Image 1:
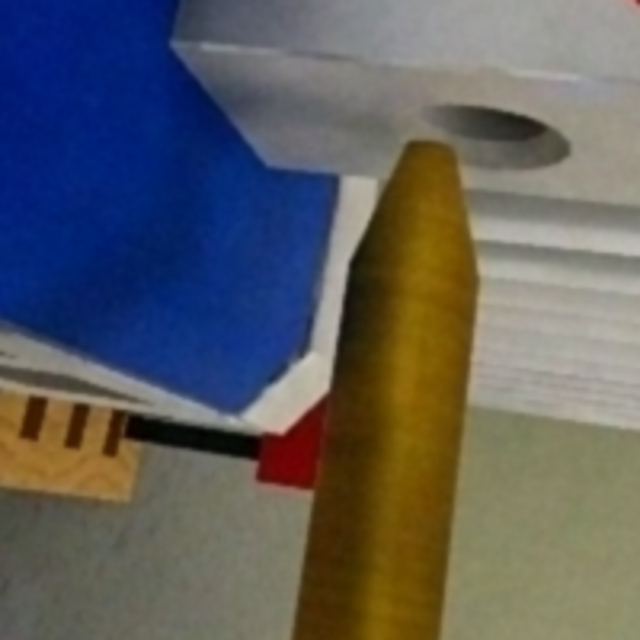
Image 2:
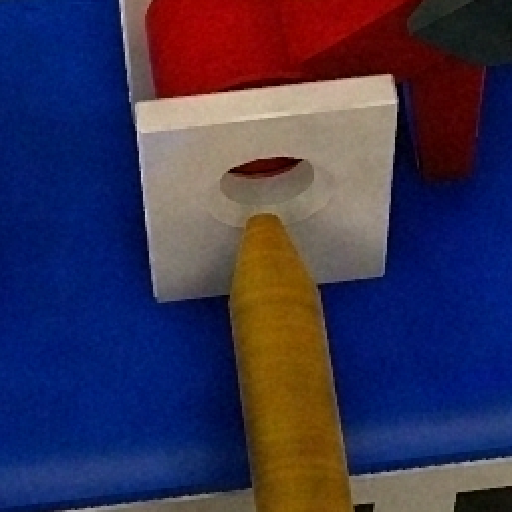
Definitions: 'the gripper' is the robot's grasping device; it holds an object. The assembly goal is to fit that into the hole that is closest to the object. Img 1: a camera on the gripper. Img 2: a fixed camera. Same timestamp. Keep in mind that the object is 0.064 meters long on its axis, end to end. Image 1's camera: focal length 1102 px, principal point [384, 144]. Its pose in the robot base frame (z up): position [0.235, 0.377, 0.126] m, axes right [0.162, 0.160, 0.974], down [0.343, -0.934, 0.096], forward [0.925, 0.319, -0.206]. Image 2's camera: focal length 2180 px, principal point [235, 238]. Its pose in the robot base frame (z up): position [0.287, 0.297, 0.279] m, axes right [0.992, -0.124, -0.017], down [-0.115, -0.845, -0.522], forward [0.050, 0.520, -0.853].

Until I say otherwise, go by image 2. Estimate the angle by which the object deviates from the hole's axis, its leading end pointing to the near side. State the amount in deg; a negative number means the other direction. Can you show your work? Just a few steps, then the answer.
If it were straight, the object would be seen about 60° from end-on
It's seen about 57° from end-on
Its tail end leans 60 - 57 = 3° to the near side, so its leading end points to the far side
Answer: -3

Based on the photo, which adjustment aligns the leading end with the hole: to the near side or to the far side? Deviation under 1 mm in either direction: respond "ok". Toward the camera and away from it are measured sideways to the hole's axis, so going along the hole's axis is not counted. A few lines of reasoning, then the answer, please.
Image 2: leading end at [263, 223], hole at [269, 191]
Image 1: leading end at [430, 149], hole at [481, 137]
Let g be the gap along the axis, d the offset away from image 2's camera, and s the offset to the right in image 2
s ≈ -1.0 mm
In image 2 it looks 2.7 mm out along the axis: 0.86 g + 0.52 d = 2.7
In image 1 it looks -3.0 mm across the axis (right is positive): -0.98 d + 0.21 s = -3.0
Solving: g = 1.4 mm, d = 2.8 mm
Answer: Near side
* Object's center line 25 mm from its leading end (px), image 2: [298, 472]
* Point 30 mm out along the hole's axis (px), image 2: [317, 501]
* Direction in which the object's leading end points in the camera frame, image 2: [-0.11, -0.83, 0.54]
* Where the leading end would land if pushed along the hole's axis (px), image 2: [260, 209]
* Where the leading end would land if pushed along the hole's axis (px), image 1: [434, 127]
